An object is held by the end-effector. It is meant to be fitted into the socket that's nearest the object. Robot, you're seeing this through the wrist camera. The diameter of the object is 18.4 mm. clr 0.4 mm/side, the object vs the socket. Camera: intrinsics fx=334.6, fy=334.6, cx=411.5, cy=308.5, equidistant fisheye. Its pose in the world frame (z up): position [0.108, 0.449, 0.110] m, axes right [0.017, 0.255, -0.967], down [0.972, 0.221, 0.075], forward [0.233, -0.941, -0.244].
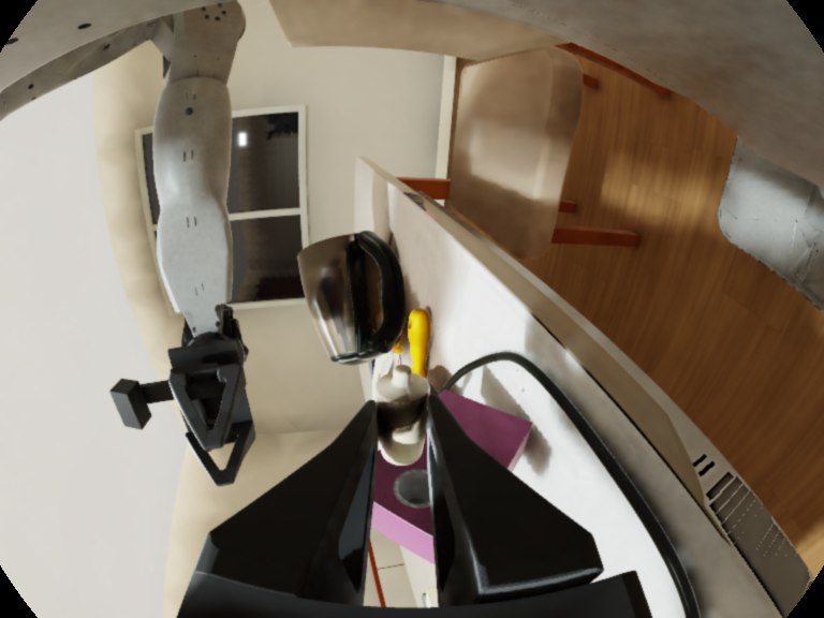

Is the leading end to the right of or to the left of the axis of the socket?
left

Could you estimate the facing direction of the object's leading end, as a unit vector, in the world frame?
[0.98, -0.17, 0.00]

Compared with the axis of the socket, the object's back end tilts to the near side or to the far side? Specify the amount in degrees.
0°

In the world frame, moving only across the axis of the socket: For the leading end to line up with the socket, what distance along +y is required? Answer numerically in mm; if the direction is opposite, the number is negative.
-4.8

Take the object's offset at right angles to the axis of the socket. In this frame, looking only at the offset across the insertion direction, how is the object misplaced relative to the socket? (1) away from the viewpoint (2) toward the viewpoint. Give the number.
2

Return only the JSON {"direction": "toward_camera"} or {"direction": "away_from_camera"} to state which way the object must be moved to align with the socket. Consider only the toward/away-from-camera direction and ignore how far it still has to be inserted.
{"direction": "away_from_camera"}

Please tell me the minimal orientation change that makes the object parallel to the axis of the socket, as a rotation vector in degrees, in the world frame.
[0, 0, 0]

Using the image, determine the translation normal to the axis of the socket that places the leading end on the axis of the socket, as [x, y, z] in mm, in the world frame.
[-0.8, -4.8, -9.7]
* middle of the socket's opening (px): [418, 487]
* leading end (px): [401, 451]
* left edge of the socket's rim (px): [398, 486]
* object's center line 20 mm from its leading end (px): [401, 413]
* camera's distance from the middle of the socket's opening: 16.3 cm
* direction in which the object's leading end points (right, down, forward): [-0.03, 0.92, 0.39]
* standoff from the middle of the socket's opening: 33.6 mm
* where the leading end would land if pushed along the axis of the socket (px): [400, 499]
